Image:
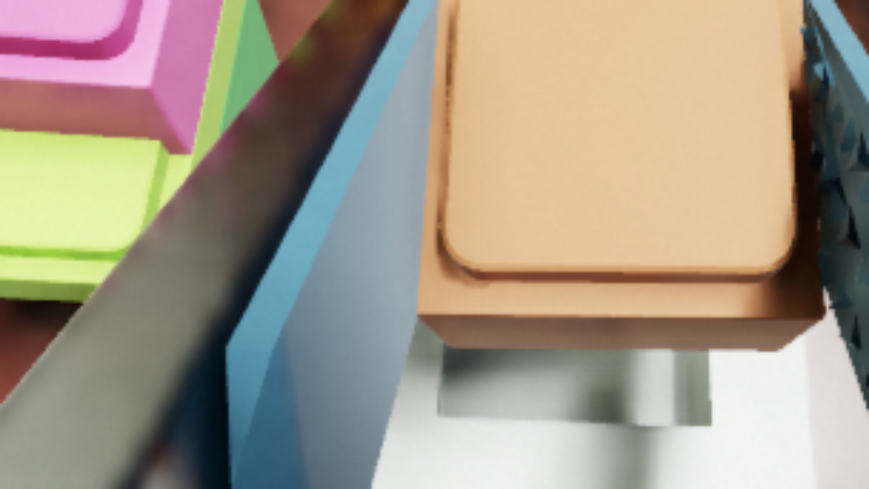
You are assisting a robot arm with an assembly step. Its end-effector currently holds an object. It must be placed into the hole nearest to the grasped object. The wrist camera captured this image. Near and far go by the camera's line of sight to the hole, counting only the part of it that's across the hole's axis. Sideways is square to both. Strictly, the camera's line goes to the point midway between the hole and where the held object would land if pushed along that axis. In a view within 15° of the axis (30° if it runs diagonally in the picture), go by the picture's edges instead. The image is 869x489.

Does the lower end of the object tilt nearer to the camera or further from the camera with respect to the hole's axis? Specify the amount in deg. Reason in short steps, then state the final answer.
If it were straight, the object would be seen about 22° from end-on
It's seen about 16° from end-on
Its top leans 22 - 16 = 6° nearer to the camera, so its lower end points further from the camera
Answer: 6 degrees further
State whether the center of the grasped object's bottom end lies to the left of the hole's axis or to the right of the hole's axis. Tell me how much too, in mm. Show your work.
Lower end at (613, 187), hole at (578, 285)
Gap along the axis ≈ 36.9 mm
Pushed straight in, it lands at (572, 284)
Its miss has a component of 6.0 px to the left
Scale that way ≈ 7.54 px/mm
Offset = 6.0 / 7.54 = 0.8 mm
Answer: 0.8 mm left
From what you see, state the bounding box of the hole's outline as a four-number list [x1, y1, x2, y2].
[436, 156, 712, 427]
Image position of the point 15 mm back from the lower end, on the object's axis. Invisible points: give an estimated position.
(616, 138)
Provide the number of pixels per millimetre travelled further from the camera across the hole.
7.3
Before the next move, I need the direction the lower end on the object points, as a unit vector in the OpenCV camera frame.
[0.03, 0.36, 0.93]
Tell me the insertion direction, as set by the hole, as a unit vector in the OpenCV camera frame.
[-0.11, 0.43, 0.90]
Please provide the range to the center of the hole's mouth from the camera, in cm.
13.5 cm
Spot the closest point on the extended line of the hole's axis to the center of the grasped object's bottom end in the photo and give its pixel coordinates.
(621, 189)
